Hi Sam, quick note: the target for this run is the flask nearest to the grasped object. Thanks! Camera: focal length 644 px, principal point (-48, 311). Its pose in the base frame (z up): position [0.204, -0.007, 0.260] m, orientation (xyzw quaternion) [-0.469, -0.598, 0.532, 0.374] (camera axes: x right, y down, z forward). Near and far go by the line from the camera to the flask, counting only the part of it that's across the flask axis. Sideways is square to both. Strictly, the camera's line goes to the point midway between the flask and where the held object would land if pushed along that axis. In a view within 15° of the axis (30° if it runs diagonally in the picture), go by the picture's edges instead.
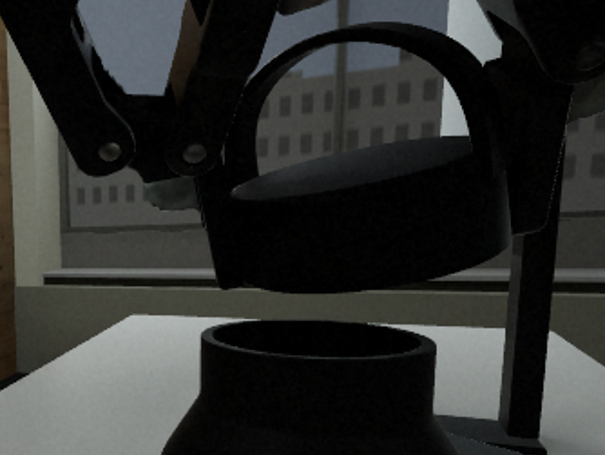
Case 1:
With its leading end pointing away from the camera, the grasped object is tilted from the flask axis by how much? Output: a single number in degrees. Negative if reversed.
11.2

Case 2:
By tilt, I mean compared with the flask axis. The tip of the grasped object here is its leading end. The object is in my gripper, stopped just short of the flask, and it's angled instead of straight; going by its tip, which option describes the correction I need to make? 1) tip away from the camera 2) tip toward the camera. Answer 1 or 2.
2

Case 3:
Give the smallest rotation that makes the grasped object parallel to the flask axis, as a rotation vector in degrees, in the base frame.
[-12, -9, 0]

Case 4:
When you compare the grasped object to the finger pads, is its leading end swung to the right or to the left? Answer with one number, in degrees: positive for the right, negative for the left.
0.3

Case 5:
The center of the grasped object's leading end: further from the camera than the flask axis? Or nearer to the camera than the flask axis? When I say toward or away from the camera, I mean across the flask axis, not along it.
further

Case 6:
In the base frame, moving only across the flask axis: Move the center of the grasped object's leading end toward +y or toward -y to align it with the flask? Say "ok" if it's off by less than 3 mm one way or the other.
-y

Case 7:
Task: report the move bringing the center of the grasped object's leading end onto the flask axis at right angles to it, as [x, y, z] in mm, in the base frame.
[14.0, -15.0, 0.0]

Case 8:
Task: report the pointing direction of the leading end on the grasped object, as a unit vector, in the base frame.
[-0.15, 0.20, -0.97]

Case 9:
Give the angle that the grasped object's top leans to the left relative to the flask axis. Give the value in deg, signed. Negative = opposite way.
9.0

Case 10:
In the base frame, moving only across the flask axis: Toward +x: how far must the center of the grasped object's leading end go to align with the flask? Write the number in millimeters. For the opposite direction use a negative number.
14.0

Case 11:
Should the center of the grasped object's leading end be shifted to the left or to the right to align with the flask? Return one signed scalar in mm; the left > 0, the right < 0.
11.0

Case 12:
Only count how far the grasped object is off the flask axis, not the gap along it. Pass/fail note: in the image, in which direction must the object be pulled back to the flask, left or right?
Left
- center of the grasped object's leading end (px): (362, 255)
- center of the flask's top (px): (309, 336)
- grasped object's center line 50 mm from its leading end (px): (334, 62)
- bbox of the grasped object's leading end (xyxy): [239, 221, 512, 295]
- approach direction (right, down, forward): [0.05, 0.99, 0.15]
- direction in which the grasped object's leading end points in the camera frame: [0.28, 0.93, 0.23]
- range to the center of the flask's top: 18.8 cm
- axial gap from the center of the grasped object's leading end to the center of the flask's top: 19.0 mm
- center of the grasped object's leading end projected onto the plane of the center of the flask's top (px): (358, 326)
